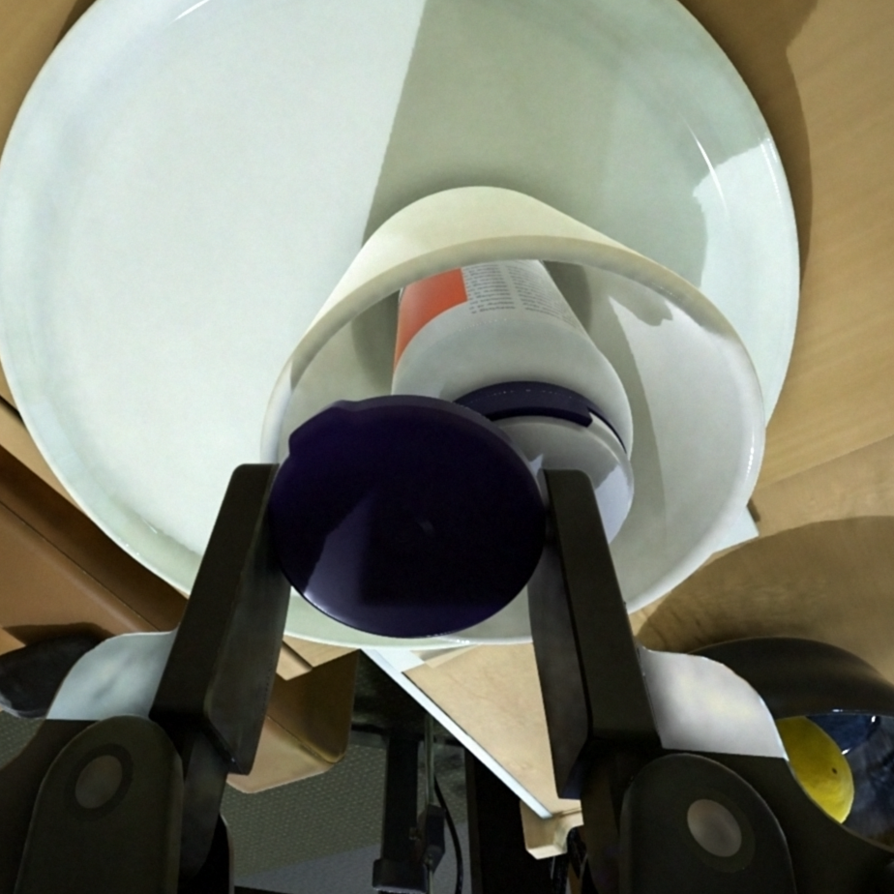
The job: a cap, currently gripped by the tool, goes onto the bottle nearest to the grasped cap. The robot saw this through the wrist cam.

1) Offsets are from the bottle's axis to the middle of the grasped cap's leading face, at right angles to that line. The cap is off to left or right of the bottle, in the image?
Left

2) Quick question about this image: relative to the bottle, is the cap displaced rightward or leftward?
It's displaced leftward.

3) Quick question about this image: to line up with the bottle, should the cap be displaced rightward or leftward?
It should be displaced rightward.

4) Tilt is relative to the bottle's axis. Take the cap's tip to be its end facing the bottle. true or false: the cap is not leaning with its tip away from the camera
false

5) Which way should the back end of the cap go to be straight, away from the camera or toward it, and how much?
Away from the camera, 7 degrees.

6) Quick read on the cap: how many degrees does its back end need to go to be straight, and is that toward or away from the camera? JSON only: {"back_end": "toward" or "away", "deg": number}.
{"back_end": "away", "deg": 7}

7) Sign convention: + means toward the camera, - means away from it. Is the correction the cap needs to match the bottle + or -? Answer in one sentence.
The correction is -.

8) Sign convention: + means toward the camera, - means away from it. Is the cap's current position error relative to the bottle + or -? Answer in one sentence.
The error is +.

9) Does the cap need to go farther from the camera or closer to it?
Farther from the camera, by 12 mm.
